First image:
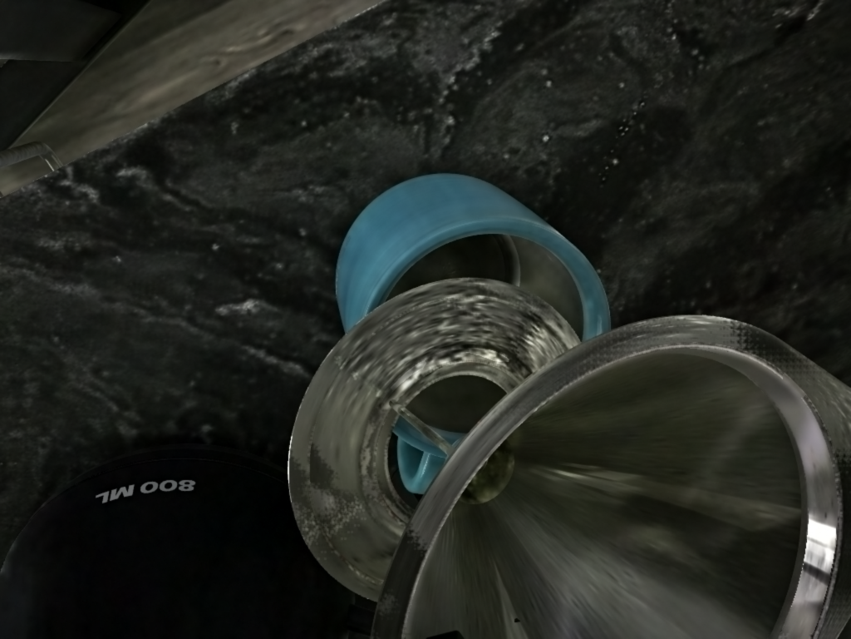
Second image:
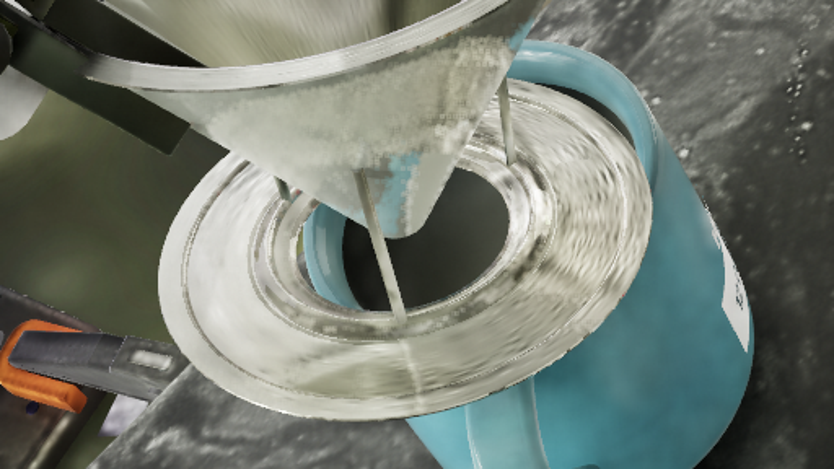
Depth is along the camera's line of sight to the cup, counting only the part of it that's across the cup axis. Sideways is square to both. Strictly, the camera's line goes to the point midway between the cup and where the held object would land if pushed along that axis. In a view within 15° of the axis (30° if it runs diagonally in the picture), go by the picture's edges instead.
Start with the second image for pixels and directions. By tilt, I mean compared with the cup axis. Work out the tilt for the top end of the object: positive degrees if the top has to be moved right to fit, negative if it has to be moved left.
-15°
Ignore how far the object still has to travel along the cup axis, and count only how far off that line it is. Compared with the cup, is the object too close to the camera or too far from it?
Too close
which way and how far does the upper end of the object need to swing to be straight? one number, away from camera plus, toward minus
-6°
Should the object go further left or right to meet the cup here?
right
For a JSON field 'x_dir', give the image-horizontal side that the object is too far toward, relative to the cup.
left
